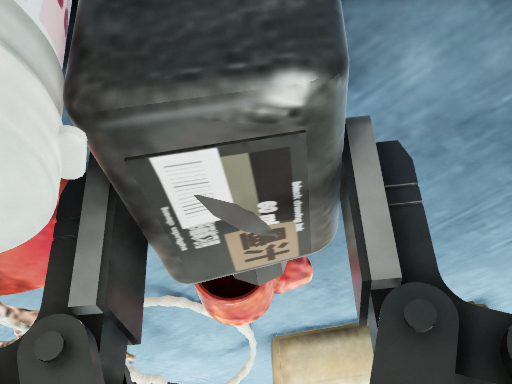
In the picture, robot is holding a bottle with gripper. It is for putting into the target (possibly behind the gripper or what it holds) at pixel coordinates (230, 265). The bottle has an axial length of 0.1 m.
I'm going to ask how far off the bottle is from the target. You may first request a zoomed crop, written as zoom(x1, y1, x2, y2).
zoom(130, 130, 350, 350)
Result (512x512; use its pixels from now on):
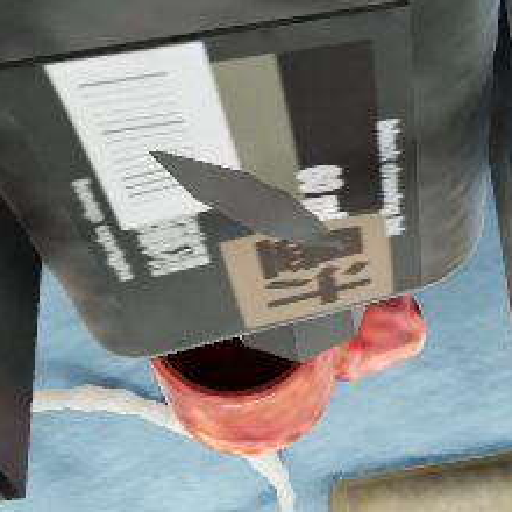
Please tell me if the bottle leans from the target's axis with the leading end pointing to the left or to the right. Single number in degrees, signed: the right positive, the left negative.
1.7
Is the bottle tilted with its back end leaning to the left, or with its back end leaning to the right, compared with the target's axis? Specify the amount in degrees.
1.7 degrees left
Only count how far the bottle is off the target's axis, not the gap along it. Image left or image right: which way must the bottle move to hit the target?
Image left
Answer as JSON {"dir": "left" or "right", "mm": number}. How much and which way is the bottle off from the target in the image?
{"dir": "right", "mm": 8.8}
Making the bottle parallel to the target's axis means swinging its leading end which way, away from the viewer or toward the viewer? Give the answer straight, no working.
toward
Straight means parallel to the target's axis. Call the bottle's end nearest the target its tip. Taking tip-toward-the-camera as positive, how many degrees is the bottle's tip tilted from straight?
-2.5 degrees
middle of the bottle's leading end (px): (297, 289)
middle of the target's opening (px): (234, 315)
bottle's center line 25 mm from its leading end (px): (277, 209)
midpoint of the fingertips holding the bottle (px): (247, 100)
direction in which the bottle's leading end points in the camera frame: [0.10, 0.46, 0.88]
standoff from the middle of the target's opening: 0.0050 m
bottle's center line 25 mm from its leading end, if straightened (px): (281, 199)
